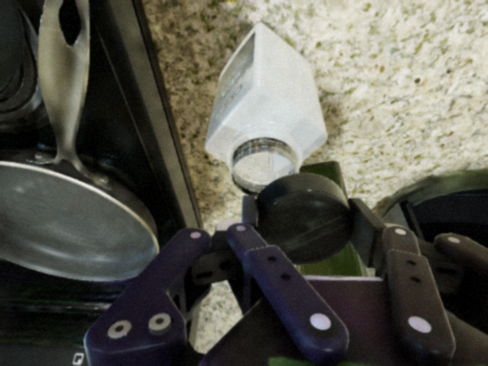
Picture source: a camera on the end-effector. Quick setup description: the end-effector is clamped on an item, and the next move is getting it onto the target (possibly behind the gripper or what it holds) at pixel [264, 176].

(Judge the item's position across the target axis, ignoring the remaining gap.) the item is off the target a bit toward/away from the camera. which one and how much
toward, 5.4 mm
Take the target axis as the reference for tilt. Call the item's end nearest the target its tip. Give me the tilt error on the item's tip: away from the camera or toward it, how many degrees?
Away from the camera, 11.2°
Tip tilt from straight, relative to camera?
11.2° away from the camera.
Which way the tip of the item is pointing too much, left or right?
It points too much to the left.
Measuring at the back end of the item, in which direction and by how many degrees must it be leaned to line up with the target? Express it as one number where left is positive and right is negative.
+2.6°
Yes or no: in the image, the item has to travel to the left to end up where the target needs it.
Yes
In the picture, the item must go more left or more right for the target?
More left
